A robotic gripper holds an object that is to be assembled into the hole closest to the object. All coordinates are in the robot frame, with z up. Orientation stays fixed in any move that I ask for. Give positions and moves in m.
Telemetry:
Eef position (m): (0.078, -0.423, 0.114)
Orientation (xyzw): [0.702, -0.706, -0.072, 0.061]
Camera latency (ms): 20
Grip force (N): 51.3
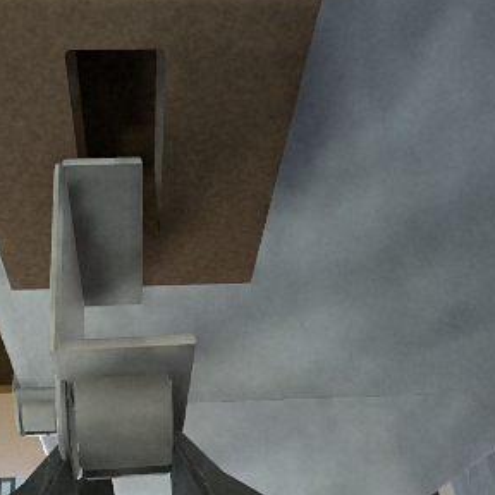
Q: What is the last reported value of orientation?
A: [0.702, -0.706, -0.072, 0.061]
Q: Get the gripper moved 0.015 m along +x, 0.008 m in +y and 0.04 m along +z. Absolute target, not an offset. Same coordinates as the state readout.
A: (0.093, -0.415, 0.154)
